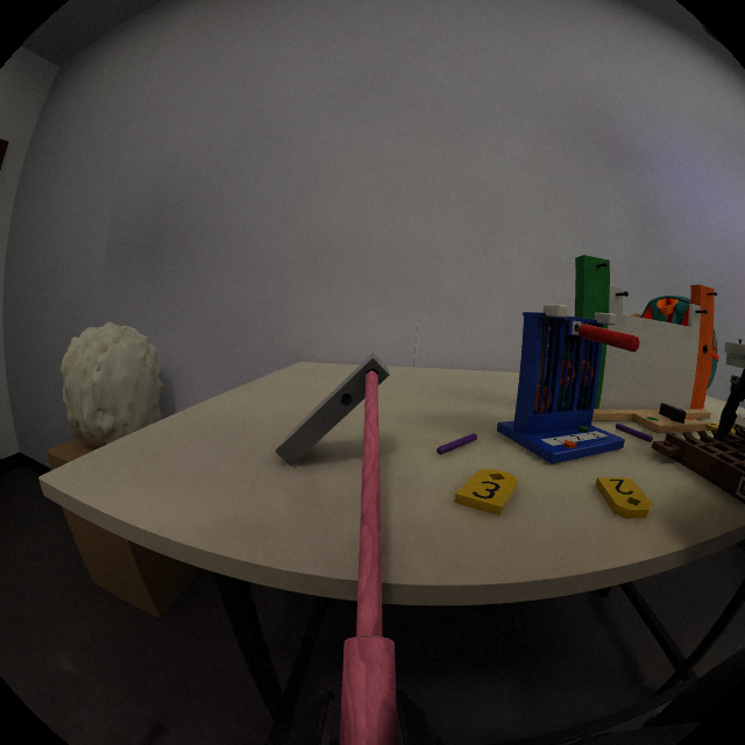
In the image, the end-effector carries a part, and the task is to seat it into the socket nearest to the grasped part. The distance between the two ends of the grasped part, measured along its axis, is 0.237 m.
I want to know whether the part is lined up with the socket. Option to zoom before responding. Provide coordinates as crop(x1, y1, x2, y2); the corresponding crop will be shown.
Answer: crop(280, 320, 400, 440)
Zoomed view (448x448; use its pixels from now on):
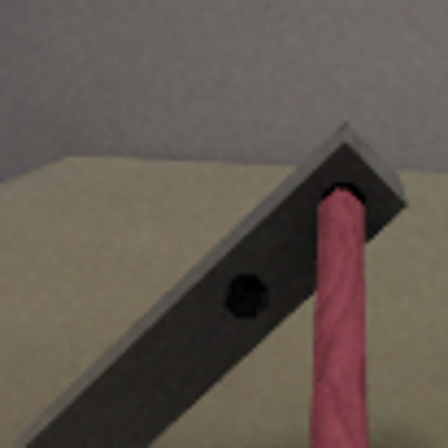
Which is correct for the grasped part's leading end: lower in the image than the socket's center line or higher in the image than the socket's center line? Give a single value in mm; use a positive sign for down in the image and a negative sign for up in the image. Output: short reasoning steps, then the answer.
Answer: Leading end at [341, 195], socket at [343, 205]
Gap along the axis ≈ 1.1 mm
Pushed straight in, it lands at [341, 195]
Its miss has a component of 10.3 px up in the image
Scale that way ≈ 4.67 px/mm
Offset = 10.3 / 4.67 = 2.2 mm
Final answer: -2.2
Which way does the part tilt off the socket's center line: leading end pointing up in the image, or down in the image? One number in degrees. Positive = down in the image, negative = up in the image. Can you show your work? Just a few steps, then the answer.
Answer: Leading end at [341, 195]
50 mm back along its center line: [339, 332]
If it were straight, that would be at [338, 242]
The difference has a component of 93.7 px down in the image
At about 5.61 px/mm, that's 93.7 / 5.61 = 16.7 mm
Its back end leans asin(16.7 / 50) = 20° that way, so its leading end points up in the image
Final answer: -20
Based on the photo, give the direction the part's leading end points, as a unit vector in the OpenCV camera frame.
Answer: [0.00, -0.48, 0.88]
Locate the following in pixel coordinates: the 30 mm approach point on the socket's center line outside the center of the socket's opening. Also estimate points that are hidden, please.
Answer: [342, 231]
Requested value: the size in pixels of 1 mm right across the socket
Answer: 4.7
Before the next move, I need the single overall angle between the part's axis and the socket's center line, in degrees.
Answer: 20
